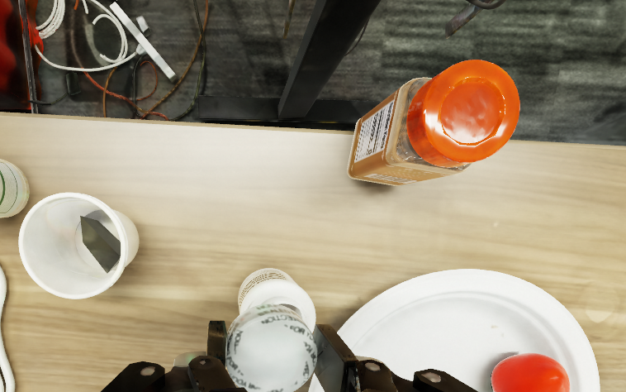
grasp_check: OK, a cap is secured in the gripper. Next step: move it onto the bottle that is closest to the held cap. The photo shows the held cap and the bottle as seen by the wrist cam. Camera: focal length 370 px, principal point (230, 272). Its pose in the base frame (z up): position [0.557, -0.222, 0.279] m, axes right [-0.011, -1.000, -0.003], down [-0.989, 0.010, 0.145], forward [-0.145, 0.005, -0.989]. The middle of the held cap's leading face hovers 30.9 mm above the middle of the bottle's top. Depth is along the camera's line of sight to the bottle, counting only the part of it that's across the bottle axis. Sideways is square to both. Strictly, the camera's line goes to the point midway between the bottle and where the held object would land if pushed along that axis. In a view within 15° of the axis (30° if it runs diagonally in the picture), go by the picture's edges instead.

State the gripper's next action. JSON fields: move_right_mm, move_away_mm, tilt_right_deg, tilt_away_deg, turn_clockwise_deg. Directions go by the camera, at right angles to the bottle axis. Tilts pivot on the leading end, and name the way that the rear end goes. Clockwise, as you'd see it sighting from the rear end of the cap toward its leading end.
{"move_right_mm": 9.7, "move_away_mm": 7.2, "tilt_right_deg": -1, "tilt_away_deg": -8, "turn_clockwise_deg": 0}
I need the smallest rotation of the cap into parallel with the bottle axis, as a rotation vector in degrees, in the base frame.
[-4, 7, 0]
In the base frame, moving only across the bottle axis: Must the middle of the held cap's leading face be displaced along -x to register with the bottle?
yes
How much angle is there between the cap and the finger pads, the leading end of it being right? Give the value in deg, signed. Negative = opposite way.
-1
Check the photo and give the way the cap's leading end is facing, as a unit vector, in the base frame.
[0.12, 0.07, -0.99]
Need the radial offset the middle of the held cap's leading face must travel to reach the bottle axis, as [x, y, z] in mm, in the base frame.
[-3.4, -11.6, 0.0]
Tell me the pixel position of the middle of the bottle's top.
(282, 328)
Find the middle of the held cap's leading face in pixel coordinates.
(266, 341)
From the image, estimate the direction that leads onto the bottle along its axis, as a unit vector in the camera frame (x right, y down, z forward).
[0.00, -0.14, 0.99]
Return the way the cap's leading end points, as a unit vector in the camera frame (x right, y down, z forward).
[-0.07, -0.27, 0.96]
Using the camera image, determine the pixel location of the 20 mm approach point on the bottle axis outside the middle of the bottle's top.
(288, 340)
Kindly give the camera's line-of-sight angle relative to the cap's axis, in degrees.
28°
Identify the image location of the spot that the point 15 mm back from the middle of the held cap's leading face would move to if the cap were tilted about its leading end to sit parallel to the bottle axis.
(270, 353)
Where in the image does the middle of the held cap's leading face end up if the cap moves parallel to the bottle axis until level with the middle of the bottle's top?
(261, 323)
